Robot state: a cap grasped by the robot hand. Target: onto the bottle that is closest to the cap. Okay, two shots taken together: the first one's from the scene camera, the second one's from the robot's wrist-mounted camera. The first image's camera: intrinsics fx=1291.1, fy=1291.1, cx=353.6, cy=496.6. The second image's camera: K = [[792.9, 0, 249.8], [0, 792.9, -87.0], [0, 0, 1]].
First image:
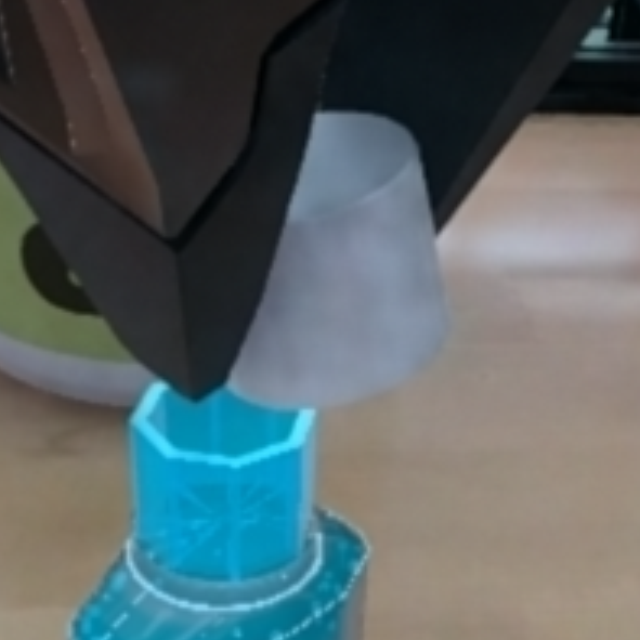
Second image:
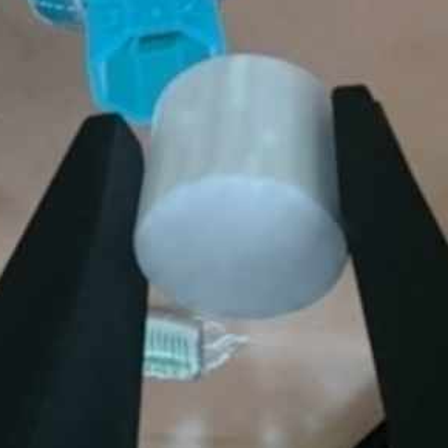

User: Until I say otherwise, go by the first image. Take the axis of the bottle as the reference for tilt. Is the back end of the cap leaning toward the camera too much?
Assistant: Yes

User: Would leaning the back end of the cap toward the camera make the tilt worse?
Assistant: Yes

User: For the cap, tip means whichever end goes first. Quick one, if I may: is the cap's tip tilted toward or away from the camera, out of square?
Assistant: Away

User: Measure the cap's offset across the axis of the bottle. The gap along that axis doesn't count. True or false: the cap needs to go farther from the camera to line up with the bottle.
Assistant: False

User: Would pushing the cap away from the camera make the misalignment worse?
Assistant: Yes

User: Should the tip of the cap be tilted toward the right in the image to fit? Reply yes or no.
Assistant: no

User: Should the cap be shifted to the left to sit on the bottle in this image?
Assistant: Yes

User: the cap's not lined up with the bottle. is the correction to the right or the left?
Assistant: to the left

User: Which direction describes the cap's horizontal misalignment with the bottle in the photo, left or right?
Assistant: Right
